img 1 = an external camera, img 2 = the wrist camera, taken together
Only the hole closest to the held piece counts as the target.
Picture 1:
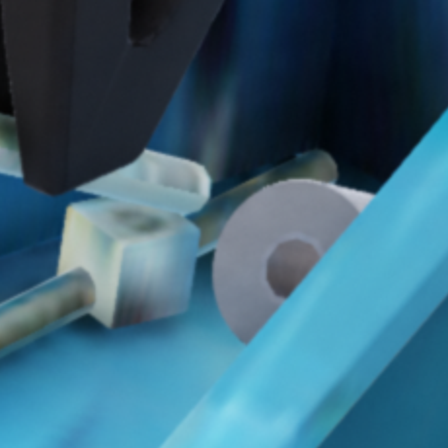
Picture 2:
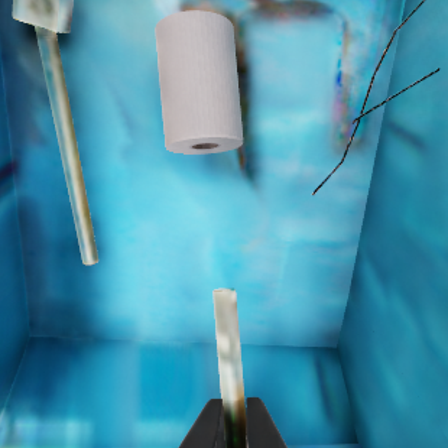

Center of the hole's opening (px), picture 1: [294, 270]
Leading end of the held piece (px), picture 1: [188, 188]
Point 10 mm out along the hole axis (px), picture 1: [252, 261]
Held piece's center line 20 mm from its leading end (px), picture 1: [95, 165]
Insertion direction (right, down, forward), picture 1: [0.36, 0.11, 0.93]
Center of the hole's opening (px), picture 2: [204, 146]
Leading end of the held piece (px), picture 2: [224, 288]
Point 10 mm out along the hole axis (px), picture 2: [208, 188]
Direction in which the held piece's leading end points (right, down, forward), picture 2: [-0.08, -1.00, 0.01]
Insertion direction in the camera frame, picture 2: [-0.09, -1.00, 0.00]
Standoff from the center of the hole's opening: 34 mm
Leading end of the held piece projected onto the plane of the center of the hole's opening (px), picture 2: [211, 140]
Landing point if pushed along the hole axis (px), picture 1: [331, 219]
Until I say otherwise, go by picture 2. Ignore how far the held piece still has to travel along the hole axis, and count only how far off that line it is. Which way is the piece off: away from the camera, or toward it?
toward
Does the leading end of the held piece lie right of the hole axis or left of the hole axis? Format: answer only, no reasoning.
Right
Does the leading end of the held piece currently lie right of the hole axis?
Yes
